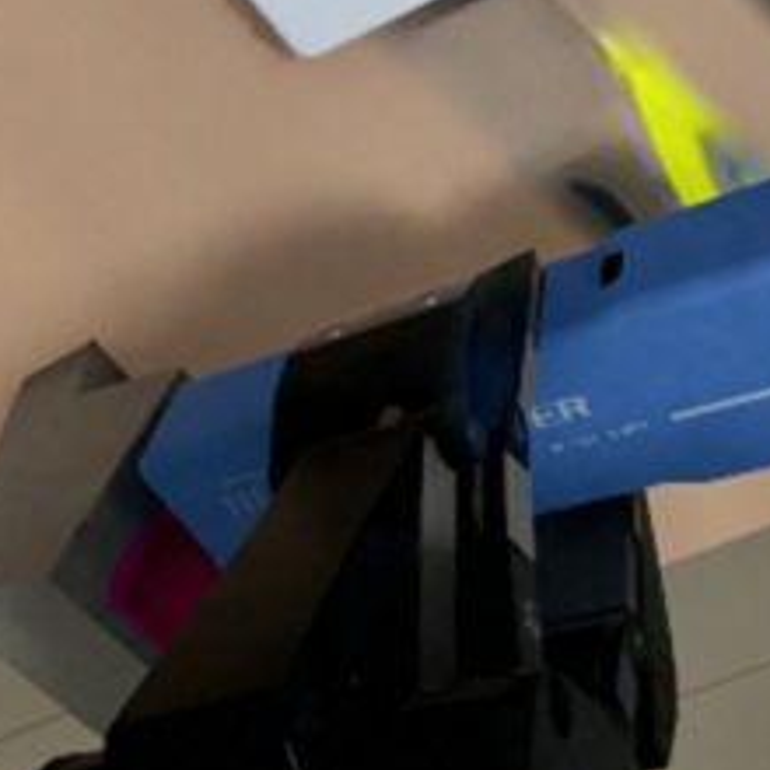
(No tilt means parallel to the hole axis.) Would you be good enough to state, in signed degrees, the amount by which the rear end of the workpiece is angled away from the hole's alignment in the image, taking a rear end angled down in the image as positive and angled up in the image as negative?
-4°

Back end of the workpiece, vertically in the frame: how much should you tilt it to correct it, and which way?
4°, down

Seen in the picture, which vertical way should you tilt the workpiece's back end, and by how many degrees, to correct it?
Down, 4°

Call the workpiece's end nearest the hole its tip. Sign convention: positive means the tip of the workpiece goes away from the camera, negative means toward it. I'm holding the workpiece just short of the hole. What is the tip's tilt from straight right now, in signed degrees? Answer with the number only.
-8

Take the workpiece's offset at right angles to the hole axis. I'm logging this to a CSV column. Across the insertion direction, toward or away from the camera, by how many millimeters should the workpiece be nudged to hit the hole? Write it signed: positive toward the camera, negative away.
-2.7

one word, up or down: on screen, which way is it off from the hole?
up

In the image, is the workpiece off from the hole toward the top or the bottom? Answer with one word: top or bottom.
top

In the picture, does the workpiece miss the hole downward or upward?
It misses upward in the picture.
